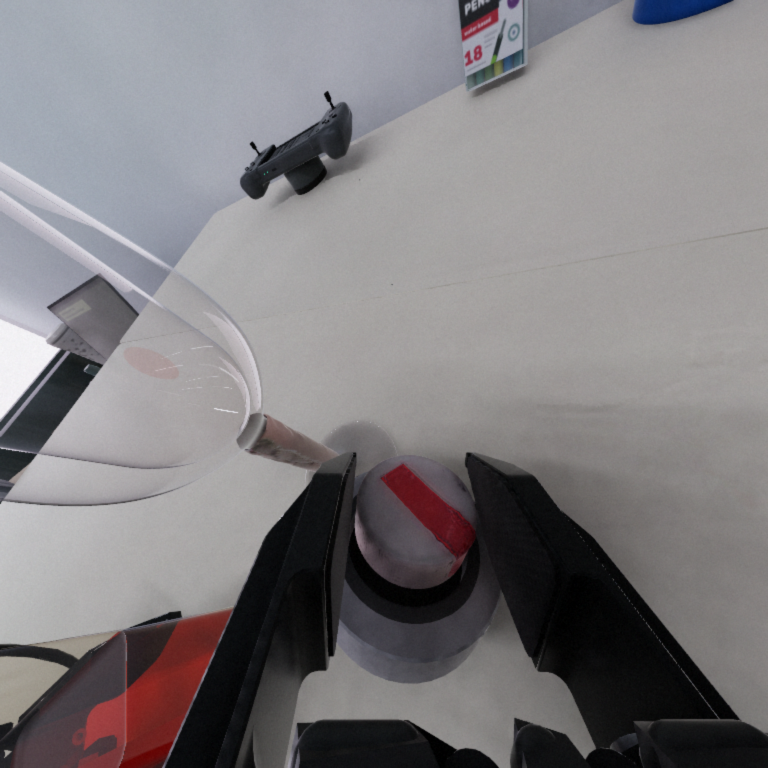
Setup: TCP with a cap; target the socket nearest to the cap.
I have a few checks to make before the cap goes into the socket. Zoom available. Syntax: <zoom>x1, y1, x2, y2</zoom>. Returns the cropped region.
<zoom>310, 420, 520, 630</zoom>
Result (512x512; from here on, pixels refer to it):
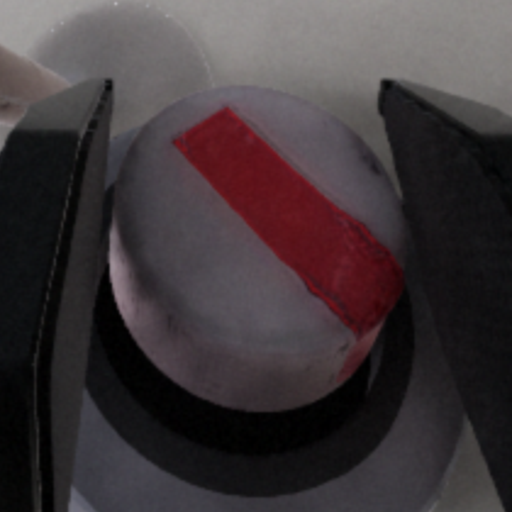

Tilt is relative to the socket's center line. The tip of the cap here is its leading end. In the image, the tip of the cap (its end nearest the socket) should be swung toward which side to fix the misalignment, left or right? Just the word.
right

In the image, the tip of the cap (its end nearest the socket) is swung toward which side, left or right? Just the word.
left

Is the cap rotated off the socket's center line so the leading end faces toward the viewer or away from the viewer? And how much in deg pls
3 deg away

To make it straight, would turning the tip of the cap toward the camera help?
Yes

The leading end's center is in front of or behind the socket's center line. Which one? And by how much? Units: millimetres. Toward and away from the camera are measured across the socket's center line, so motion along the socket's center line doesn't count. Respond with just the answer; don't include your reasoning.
1.8 mm behind

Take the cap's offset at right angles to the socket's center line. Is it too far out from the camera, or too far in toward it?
Too far out from the camera, 1.8 mm.
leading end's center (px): [245, 252]
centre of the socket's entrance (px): [238, 281]
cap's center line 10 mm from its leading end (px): [255, 213]
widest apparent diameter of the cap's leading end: 291 px
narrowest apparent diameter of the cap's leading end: 256 px
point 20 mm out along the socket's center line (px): [255, 193]
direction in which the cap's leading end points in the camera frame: [-0.08, 0.82, 0.57]
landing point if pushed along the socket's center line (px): [242, 271]
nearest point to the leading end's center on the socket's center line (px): [241, 263]
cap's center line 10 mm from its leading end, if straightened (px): [254, 209]
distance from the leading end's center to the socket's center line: 1.8 mm
